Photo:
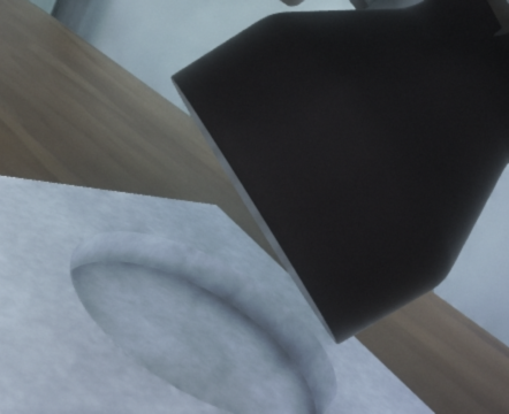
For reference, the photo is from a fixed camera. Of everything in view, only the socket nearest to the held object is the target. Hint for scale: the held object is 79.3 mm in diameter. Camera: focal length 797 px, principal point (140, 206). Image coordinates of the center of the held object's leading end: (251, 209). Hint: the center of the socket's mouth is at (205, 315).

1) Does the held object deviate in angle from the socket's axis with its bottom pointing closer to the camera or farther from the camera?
Closer
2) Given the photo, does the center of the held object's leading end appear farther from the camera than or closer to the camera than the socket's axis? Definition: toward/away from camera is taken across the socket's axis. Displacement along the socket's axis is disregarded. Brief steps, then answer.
Bottom at (251, 209), socket at (205, 315)
Gap along the axis ≈ 33.4 mm
Pushed straight in, it lands at (193, 311)
Its miss has a component of 2.6 px closer to the camera
Scale that way ≈ 1.62 px/mm
Offset = 2.6 / 1.62 = 1.6 mm
=> Closer
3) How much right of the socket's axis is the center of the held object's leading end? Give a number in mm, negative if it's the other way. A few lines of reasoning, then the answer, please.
Bottom at (251, 209), socket at (205, 315)
Gap along the axis ≈ 33.4 mm
Pushed straight in, it lands at (193, 311)
Its miss has a component of 12.3 px left
Scale that way ≈ 3.71 px/mm
Offset = 12.3 / 3.71 = 3.3 mm
=> -3.3
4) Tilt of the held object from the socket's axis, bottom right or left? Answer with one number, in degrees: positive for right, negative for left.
-29
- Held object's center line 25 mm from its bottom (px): (336, 157)
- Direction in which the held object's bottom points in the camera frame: [-0.85, 0.52, 0.09]
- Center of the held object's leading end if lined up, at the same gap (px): (264, 214)
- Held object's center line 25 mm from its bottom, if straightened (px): (299, 124)
